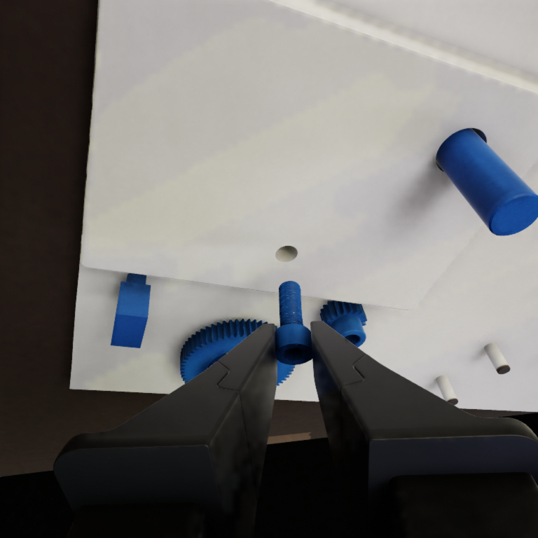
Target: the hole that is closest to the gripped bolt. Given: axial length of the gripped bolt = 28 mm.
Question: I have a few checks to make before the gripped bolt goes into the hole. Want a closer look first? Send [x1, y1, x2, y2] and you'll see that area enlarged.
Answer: [210, 210, 390, 390]
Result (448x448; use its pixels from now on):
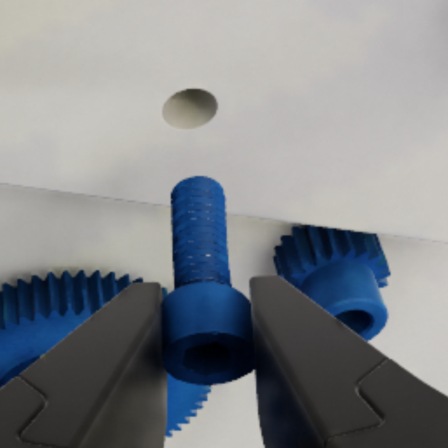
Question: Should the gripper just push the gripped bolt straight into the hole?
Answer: Not yet. Swing the gripped bolt's rear end 7° right, pivoting on its leading end. Move the gripped bolt 2 mm right and 4 mm away from the camera. Then guide it straight in.
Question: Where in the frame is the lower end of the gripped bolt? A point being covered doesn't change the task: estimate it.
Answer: [197, 194]
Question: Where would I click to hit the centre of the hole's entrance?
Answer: [189, 110]
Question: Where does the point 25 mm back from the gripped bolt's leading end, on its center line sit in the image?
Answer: [207, 341]
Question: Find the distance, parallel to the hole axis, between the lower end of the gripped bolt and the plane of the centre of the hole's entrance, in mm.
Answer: 22 mm
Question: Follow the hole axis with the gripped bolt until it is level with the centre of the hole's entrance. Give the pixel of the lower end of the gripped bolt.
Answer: [175, 94]
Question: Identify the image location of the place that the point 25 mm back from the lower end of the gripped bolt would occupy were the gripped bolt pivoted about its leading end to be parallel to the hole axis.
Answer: [230, 336]
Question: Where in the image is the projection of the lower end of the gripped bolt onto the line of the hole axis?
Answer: [213, 209]
